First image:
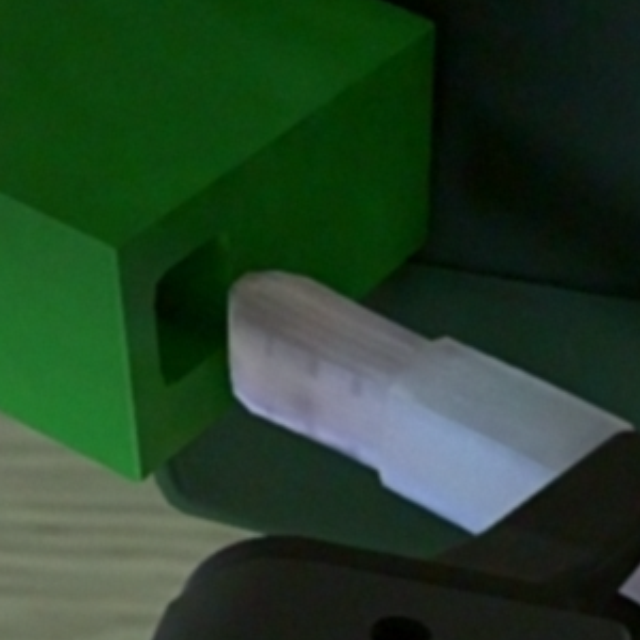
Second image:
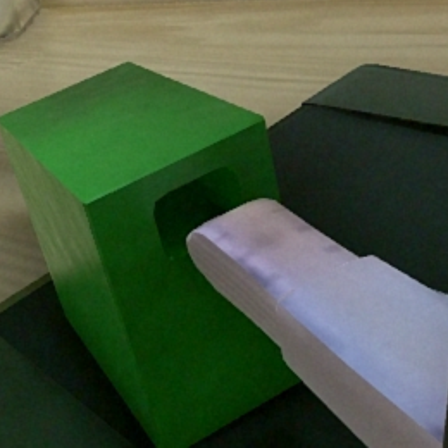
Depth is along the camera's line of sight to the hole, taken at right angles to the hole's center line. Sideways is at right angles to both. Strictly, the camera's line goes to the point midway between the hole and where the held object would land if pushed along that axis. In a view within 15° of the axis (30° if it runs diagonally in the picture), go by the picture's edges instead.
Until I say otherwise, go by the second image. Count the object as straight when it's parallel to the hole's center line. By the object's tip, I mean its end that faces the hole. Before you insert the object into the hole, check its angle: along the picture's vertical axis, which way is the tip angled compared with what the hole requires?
Up
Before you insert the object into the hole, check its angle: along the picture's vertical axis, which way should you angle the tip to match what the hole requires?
Down
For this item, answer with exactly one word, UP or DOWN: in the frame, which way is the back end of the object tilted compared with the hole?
DOWN
